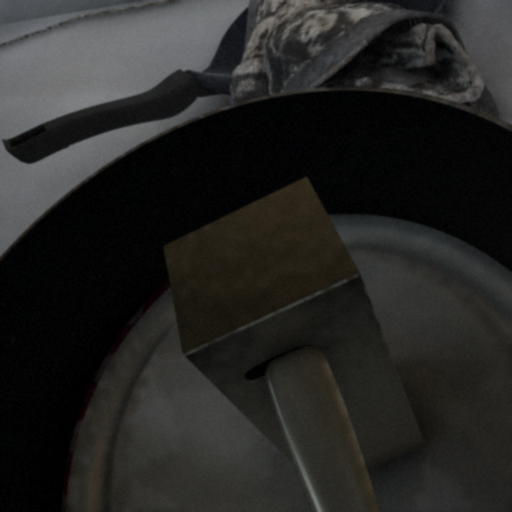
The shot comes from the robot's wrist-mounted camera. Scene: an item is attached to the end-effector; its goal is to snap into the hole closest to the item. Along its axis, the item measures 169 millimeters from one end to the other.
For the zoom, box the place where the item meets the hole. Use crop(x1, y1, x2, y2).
crop(160, 272, 400, 512)
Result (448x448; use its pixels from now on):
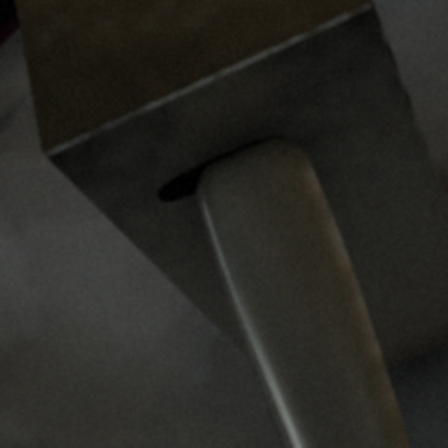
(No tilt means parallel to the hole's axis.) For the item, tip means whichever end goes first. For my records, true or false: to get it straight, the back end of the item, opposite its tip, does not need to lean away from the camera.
True
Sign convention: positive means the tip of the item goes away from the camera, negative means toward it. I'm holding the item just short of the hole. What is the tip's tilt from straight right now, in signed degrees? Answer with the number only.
-8
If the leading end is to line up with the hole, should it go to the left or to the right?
Left
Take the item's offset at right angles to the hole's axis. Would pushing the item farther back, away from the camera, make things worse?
No
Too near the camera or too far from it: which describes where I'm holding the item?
Too near the camera.
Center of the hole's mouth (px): [221, 168]
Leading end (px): [242, 153]
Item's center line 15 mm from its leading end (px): [284, 269]
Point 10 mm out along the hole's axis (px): [244, 236]
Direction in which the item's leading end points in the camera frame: [-0.28, -0.76, 0.59]
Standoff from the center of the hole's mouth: 2.0 mm
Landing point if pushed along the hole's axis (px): [237, 140]
